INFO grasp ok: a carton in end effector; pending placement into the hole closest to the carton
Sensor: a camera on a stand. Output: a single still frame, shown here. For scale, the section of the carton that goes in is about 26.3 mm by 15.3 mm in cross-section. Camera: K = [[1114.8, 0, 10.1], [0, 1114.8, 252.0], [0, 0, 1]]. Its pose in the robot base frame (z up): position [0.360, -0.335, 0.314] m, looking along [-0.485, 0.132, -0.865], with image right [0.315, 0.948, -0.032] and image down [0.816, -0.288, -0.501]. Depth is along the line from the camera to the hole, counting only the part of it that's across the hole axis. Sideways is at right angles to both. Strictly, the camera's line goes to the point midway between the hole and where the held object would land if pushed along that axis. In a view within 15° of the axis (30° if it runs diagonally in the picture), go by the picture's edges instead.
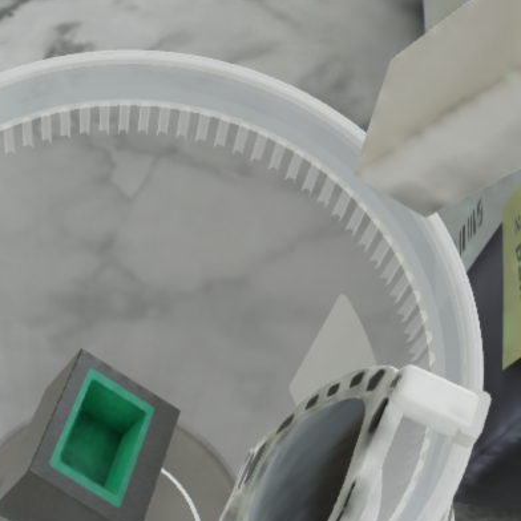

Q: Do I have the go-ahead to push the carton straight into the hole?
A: No. Tilt the carton's tail end 8.6° up in the image and 17.6° away from the camera, pivoting on its leading end. Roll it 5.2° clockwise, as seen from its tail end. Then push it straight in.
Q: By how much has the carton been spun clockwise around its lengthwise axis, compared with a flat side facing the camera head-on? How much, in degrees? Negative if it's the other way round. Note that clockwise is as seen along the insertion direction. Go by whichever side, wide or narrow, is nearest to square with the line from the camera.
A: -31.1
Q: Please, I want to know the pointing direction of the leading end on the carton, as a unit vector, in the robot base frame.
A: [-0.27, -0.27, -0.92]
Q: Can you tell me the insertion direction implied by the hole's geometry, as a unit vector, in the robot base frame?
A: [0.00, -0.46, -0.89]
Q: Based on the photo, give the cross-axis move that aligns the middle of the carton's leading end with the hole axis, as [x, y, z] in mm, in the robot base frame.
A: [0.2, -0.4, 0.2]
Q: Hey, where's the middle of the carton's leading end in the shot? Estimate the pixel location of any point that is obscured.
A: (407, 137)
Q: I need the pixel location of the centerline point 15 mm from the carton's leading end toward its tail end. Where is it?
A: (466, 99)
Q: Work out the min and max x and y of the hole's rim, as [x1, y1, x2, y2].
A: [57, 377, 146, 496]
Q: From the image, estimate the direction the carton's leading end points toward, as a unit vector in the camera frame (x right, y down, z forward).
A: [-0.31, 0.32, 0.90]
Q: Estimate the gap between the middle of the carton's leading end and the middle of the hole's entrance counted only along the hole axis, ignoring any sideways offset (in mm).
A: 110.5
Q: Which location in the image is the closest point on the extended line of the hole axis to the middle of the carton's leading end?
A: (406, 138)
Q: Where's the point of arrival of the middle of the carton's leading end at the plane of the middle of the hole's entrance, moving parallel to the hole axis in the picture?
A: (105, 434)
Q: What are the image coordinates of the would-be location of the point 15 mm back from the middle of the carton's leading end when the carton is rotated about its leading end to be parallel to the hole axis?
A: (467, 78)
